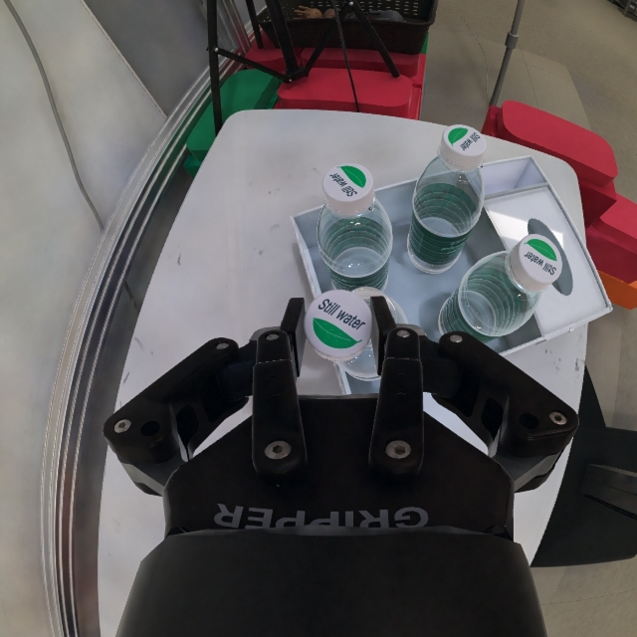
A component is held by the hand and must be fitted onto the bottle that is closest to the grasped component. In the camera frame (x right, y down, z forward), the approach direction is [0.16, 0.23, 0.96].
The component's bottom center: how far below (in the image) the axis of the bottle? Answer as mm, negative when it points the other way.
10.9
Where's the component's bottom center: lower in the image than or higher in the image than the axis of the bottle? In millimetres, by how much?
Lower, 10.9 mm
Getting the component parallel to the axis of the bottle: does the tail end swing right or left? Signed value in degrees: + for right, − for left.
-5
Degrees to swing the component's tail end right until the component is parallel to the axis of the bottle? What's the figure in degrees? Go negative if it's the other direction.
-5
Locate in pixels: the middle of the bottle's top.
(365, 309)
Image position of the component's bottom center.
(338, 328)
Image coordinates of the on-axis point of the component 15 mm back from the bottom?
(338, 322)
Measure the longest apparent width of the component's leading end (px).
66 px
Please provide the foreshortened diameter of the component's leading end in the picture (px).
64 px
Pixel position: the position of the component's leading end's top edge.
(338, 296)
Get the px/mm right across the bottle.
1.9
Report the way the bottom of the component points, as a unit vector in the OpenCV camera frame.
[0.07, 0.21, 0.98]
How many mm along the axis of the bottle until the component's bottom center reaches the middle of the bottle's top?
Can't tell exactly when looking along the axis: probably 0 to 17 mm. A look from the side would settle it.
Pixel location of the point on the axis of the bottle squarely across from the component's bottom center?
(365, 306)
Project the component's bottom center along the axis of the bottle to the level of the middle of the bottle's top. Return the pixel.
(339, 330)
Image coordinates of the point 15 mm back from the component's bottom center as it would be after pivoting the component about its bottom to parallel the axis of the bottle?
(335, 321)
